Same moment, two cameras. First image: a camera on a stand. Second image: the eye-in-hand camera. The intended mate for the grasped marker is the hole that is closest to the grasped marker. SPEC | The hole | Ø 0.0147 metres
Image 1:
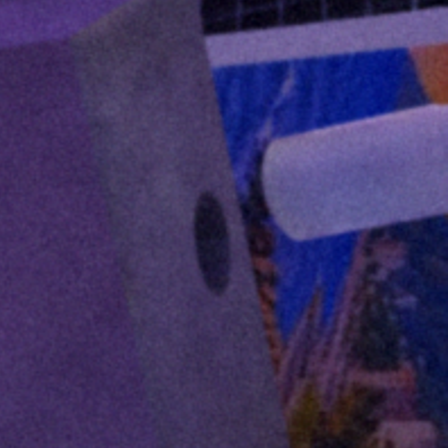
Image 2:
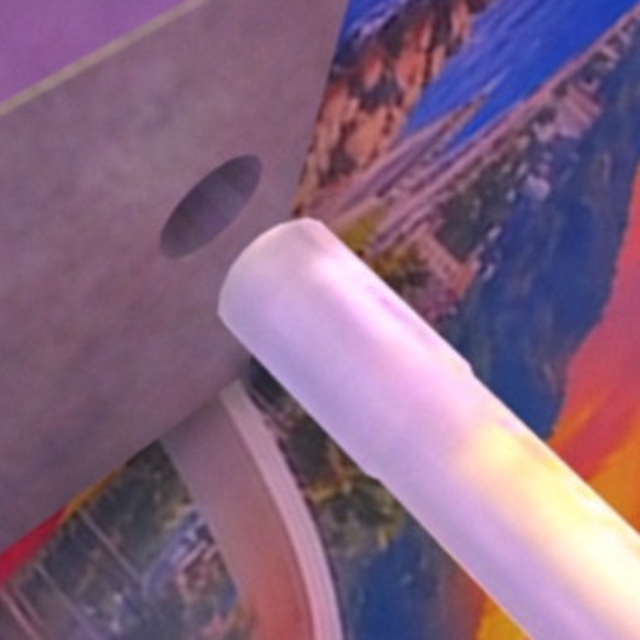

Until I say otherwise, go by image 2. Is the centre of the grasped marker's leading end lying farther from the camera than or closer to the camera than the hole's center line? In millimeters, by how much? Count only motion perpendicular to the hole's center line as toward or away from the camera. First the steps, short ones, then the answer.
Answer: Image 2: leading end at [265, 265], hole at [211, 207]
Image 1: leading end at [279, 191], hole at [212, 243]
Let g be the gap along the axis, d the offset away from image 2's camera, and s the offset to the right in image 2
s ≈ -0.3 mm
In image 2 it looks 7.9 mm out along the axis: 0.93 g + 0.38 d = 7.9
In image 1 it looks -6.0 mm across the axis (down is positive): 0.7 d - 0.72 s = -6.0
Solving: g = 12.1 mm, d = -8.9 mm
Answer: Closer, 8.9 mm
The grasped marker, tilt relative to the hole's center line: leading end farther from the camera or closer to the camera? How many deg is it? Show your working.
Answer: If it were straight, the grasped marker would be seen about 71° from end-on
It's seen about 62° from end-on
Its rear end leans 71 - 62 = 9° closer to the camera, so its leading end points farther from the camera
Answer: Farther, 9 degrees
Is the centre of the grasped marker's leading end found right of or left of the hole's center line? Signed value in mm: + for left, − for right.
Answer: +0.3
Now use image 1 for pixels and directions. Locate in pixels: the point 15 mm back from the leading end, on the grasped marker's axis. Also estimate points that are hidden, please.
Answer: [388, 168]
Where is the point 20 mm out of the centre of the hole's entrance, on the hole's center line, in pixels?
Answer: [357, 229]
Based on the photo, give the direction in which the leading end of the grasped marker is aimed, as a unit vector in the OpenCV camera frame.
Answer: [-0.77, 0.23, 0.60]
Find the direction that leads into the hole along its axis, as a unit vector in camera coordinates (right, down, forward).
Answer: [-0.84, 0.13, 0.53]
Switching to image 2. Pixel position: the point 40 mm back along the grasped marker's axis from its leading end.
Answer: [553, 554]
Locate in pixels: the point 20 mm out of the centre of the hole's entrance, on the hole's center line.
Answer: [338, 334]
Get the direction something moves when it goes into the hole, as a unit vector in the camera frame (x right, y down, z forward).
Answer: [-0.68, -0.62, 0.39]
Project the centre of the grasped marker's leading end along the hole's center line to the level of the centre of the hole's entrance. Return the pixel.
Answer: [185, 186]
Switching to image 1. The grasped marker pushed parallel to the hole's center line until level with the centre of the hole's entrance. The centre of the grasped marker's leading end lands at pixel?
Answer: [192, 200]
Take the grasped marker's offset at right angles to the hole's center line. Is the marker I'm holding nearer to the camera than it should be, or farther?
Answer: It's nearer than it should be.
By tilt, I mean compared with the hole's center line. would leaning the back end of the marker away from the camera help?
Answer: yes
